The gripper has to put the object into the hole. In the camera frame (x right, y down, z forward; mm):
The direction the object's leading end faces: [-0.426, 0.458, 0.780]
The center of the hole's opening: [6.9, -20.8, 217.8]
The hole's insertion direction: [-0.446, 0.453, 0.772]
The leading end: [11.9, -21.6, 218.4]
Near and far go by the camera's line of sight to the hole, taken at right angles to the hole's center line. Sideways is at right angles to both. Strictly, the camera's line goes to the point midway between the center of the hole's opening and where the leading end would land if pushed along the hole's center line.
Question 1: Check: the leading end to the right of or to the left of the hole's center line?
Right

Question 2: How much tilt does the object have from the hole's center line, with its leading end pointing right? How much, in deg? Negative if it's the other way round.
1

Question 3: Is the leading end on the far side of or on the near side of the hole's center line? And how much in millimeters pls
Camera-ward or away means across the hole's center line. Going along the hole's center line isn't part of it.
3.4 mm to the far side
